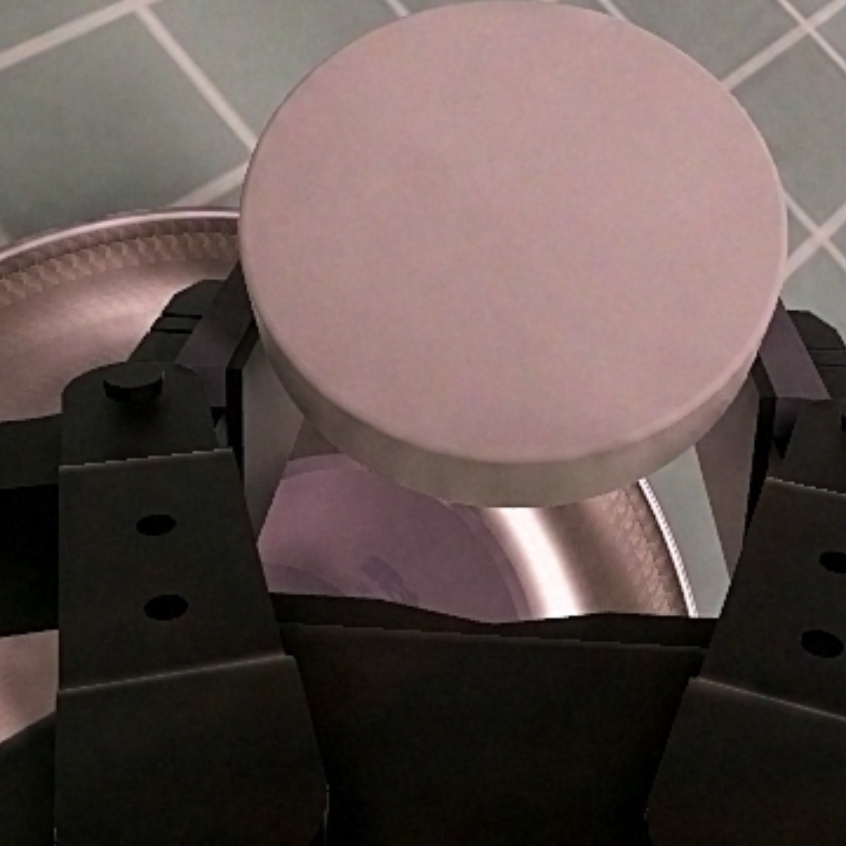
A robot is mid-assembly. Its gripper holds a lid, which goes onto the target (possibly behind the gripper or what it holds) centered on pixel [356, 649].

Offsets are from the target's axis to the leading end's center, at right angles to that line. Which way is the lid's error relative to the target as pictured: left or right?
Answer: Right

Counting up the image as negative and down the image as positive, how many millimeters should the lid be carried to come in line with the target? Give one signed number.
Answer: +30.8 mm

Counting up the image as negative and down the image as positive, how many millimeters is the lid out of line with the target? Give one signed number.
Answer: -30.8 mm

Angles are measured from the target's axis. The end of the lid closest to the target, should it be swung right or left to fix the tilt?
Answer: It should be swung left.

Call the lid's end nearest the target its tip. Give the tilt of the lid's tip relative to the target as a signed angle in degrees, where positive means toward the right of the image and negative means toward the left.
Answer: +23°

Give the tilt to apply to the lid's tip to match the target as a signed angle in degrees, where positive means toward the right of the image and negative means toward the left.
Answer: -23°
